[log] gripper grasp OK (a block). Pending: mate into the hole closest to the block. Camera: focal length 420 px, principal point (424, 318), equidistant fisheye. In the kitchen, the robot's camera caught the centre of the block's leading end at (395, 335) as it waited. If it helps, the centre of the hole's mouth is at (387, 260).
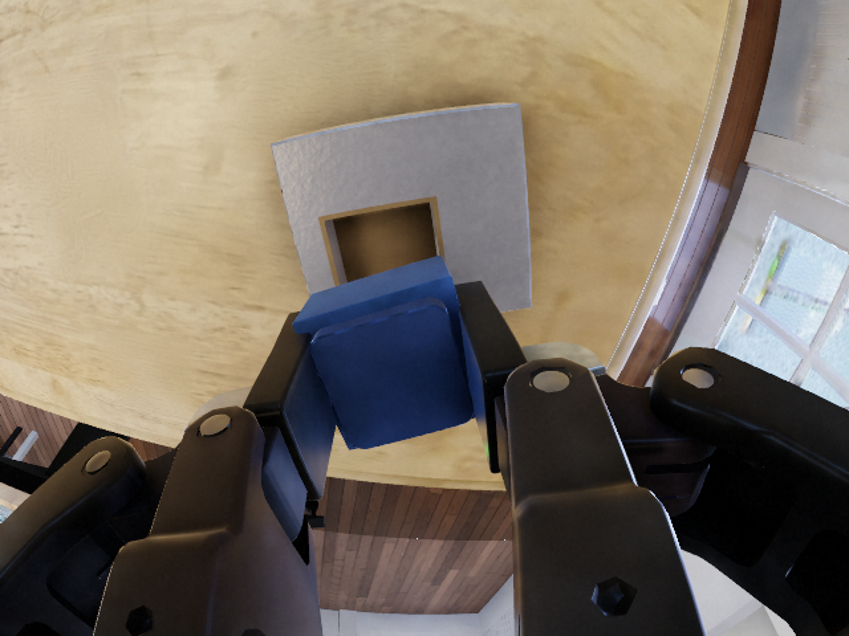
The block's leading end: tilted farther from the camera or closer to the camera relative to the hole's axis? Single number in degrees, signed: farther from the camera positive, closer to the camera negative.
9
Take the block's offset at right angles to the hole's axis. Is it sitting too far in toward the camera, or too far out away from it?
Too far out away from it
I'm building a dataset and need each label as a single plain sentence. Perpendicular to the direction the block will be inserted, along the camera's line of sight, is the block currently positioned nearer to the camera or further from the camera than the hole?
It is positioned further from the camera.
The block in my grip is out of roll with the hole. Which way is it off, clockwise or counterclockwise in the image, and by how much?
Counterclockwise, by 7°.
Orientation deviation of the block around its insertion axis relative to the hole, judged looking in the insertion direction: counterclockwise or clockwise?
counterclockwise
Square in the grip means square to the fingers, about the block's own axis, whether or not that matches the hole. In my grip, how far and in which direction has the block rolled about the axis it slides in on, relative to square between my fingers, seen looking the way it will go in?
7° counterclockwise
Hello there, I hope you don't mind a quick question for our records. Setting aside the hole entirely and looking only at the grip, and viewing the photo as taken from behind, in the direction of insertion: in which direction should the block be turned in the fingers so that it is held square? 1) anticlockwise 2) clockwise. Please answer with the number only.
2
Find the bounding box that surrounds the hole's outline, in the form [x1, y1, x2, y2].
[324, 201, 445, 314]
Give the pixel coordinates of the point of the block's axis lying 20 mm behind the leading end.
(394, 374)
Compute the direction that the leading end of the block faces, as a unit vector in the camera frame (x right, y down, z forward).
[-0.06, -0.35, 0.94]
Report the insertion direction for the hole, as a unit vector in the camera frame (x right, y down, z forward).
[-0.08, -0.49, 0.87]
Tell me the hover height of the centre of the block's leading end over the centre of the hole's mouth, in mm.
38.3 mm
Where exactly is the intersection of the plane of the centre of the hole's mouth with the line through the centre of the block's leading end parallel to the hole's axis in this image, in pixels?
(393, 273)
